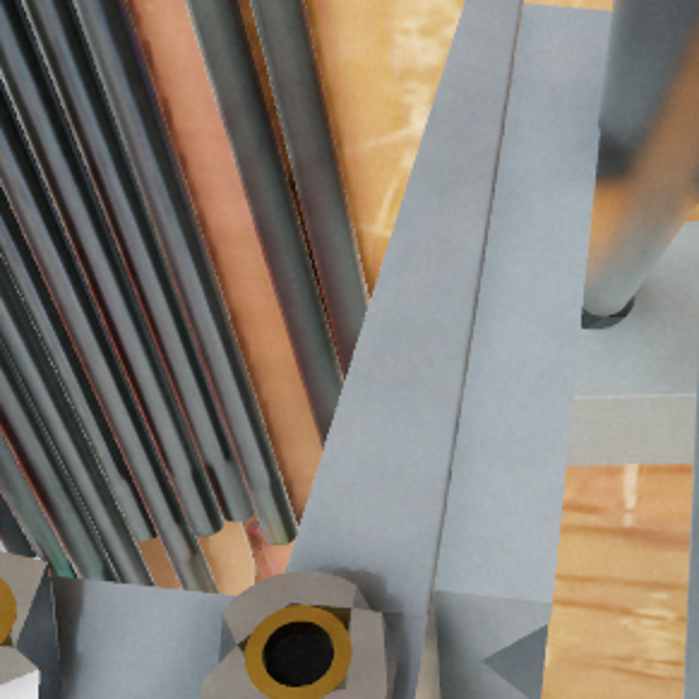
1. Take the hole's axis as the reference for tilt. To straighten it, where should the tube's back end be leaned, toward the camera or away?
It should be leaned away from the camera.
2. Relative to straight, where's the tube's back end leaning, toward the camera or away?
It's leaning toward the camera.
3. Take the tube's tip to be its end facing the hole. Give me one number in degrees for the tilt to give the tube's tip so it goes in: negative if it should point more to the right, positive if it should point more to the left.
-2.9°
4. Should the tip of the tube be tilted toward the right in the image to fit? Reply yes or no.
yes
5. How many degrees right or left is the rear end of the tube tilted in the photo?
2.9° right.
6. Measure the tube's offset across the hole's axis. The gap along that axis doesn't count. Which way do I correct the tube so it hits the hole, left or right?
left
